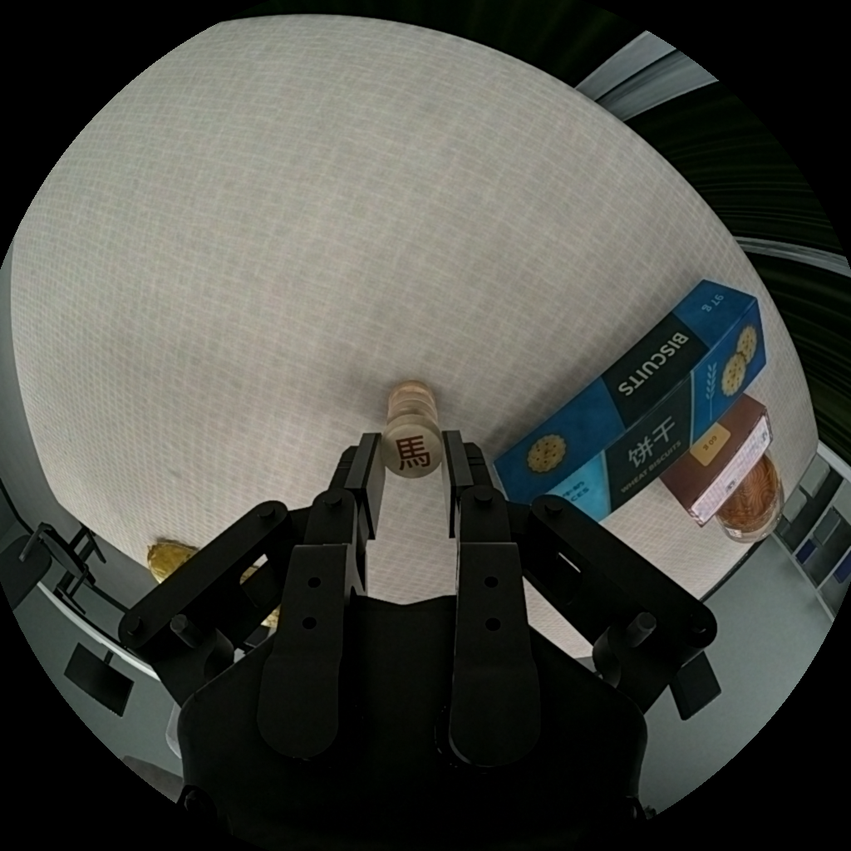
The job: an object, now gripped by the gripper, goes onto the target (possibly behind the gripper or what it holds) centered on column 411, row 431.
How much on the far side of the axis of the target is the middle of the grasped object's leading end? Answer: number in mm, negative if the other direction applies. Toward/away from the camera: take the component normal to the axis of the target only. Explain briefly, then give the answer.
Leading end at (412,440), target at (411,431)
Gap along the axis ≈ 17.6 mm
Pushed straight on, it lands at (412,420)
Its miss has a component of 10.9 px closer to the camera
Scale that way ≈ 1.89 px/mm
Offset = 10.9 / 1.89 = 5.8 mm
Final answer: -5.8

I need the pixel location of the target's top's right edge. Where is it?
(437,432)

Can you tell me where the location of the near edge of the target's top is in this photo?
(412,407)

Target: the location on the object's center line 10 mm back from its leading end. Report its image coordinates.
(411,453)

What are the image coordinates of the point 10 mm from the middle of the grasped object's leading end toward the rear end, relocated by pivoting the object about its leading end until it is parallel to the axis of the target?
(412,453)

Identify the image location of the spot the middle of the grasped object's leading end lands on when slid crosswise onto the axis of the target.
(411,452)
